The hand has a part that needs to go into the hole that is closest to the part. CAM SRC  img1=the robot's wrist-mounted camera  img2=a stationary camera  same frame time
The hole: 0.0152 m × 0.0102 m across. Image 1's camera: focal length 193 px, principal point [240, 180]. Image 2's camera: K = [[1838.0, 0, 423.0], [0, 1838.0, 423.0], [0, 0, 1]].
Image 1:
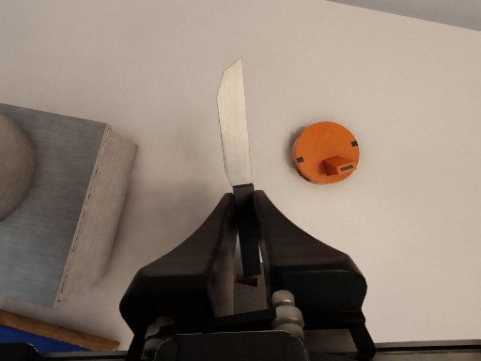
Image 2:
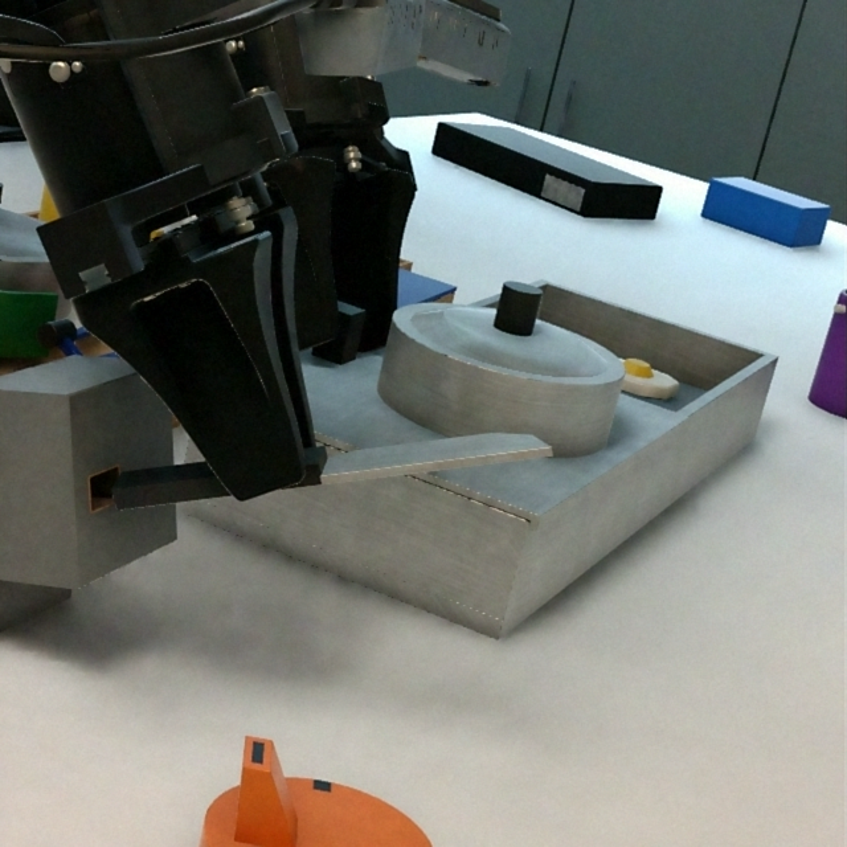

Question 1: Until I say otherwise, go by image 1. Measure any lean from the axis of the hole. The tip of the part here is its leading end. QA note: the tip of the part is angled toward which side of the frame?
Right

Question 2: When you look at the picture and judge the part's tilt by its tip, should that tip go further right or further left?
The tip should go further left.

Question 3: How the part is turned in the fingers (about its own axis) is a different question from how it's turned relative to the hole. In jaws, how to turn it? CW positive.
+11°

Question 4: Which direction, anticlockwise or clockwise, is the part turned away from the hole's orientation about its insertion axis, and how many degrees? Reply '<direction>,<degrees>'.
anticlockwise,13

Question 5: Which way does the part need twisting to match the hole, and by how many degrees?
Clockwise, 13°

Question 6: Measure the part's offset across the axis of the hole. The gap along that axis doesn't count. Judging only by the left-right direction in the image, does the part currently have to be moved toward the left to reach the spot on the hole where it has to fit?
Yes

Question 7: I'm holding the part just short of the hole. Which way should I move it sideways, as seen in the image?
Left.

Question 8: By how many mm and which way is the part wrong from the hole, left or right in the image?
2 mm right

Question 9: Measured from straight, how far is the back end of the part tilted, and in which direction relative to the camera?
10°, toward the camera

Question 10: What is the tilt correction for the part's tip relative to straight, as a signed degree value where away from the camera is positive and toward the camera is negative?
-10°

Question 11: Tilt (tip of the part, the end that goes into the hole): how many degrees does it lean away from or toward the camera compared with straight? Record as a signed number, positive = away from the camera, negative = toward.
10°
